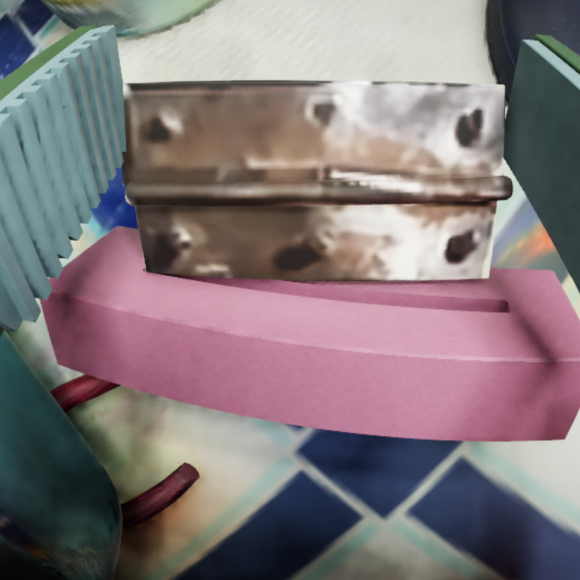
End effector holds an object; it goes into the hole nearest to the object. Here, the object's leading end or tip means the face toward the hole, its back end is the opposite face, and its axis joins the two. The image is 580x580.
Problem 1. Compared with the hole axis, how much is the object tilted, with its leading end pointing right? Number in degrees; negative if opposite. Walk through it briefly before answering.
Leading end at x=318, y=280
30 mm back along its center line: x=325, y=132
If it were straight, that would be at x=325, y=133
The difference has a component of 0.3 px left
At about 5.65 px/mm, that's 0.3 / 5.65 = 0.1 mm
Its back end leans asin(0.1 / 30) = 0° that way
So: 0
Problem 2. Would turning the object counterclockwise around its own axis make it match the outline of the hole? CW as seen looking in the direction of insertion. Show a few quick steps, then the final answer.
Across its leading end, its midline runs from x=146, y=271 to x=487, y=279
Matched to the hole, that would run from x=157, y=257 to x=494, y=294
So it's rolled about 10° counterclockwise
So: no
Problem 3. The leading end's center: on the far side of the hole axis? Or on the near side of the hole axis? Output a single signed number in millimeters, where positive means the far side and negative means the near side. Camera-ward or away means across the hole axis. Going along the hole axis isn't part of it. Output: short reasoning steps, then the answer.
Leading end at x=318, y=280, hole at x=319, y=291
Gap along the axis ≈ 0.9 mm
Pushed straight in, it lands at x=318, y=284
Its miss has a component of 7.0 px to the far side
Scale that way ≈ 2.65 px/mm
Offset = 7.0 / 2.65 = 2.6 mm
So: 2.6
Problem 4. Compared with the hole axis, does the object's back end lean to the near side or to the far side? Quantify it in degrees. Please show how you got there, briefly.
Leading end at x=318, y=280
30 mm back along its center line: x=325, y=132
If it were straight, that would be at x=325, y=133
The difference has a component of 0.5 px to the far side
At about 1.3 px/mm, that's 0.5 / 1.3 = 0.4 mm
Its back end leans asin(0.4 / 30) = 1° that way, so its leading end points to the near side
So: far side, 1°
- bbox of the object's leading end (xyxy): [148, 269, 488, 283]
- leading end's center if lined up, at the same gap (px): x=320, y=287
